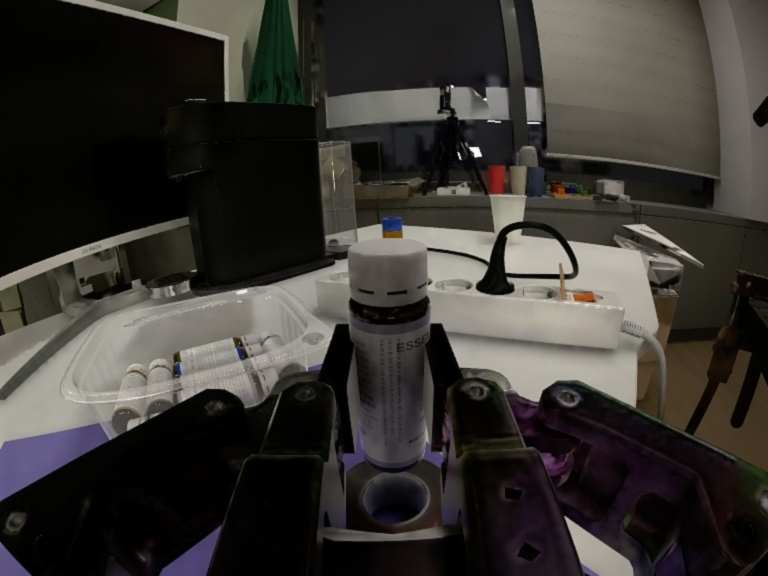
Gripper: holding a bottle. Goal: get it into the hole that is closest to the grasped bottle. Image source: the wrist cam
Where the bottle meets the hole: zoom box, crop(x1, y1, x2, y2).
crop(240, 190, 590, 540)
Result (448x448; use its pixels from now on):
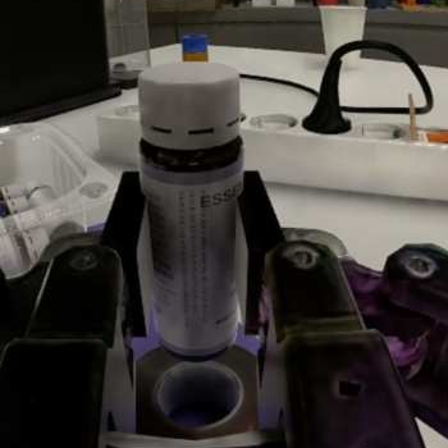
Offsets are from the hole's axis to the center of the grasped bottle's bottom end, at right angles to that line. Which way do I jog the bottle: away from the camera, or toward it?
toward
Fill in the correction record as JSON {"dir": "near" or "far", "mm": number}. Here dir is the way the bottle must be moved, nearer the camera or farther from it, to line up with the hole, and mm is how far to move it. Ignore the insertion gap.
{"dir": "near", "mm": 2.3}
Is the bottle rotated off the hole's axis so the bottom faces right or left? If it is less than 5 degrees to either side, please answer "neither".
neither
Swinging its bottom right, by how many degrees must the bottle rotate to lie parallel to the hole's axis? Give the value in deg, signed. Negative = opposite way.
1
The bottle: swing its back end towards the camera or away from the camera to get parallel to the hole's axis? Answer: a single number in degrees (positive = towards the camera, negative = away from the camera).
-1
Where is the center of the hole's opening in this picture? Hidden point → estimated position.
[198, 392]
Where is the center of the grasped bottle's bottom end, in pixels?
[196, 334]
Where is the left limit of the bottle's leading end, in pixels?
[156, 335]
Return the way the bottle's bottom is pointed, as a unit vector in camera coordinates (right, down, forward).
[0.03, 0.94, 0.34]
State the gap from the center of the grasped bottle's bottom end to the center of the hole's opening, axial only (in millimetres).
26.6 mm
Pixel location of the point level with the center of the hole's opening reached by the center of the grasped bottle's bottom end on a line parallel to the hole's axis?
[199, 387]
